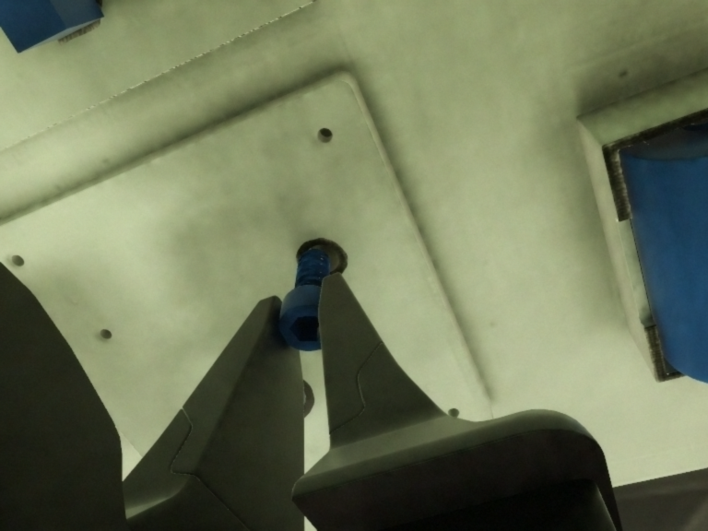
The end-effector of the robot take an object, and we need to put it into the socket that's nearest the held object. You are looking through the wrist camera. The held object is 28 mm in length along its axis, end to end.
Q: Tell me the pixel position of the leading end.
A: [314, 261]

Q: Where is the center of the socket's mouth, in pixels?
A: [321, 260]

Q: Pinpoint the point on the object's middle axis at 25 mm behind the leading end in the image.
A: [308, 321]

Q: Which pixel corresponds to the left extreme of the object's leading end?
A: [298, 258]

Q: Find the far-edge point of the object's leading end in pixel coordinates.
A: [311, 274]

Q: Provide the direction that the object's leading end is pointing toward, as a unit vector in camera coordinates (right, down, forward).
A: [-0.01, -0.51, 0.86]

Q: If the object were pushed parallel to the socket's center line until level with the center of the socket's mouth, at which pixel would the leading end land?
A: [315, 259]

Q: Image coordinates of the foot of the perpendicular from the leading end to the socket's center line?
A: [321, 262]

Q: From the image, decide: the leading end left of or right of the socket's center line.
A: Left

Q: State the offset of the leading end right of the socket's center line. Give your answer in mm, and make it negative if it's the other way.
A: -2

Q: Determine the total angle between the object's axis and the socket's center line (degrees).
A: 4°
